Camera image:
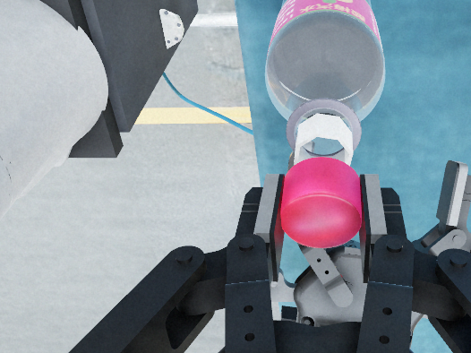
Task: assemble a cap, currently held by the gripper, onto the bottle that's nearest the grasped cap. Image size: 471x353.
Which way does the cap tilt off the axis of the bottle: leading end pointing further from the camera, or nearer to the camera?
nearer

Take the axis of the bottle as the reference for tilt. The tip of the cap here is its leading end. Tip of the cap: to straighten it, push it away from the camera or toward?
Away

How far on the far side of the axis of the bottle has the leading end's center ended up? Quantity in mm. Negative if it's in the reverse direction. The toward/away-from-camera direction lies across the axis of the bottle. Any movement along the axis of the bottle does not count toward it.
+2.3

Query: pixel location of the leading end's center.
(322, 187)

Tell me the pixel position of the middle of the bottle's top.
(323, 159)

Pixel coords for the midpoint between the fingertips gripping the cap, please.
(321, 203)

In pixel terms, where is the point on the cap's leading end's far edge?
(321, 214)

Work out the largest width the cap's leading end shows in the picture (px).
78

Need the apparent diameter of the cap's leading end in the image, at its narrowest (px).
57

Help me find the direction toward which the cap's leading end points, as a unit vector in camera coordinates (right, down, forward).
[0.06, -0.70, 0.71]

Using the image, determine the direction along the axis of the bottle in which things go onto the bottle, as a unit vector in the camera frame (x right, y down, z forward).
[0.05, -0.64, 0.77]

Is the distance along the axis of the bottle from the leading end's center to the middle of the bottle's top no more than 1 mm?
no

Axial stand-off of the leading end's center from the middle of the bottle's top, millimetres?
15.9 mm

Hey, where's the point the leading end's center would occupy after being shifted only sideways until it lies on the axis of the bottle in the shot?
(322, 182)

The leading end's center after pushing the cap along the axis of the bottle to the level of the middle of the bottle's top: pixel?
(322, 163)

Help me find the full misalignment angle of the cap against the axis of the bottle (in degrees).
5
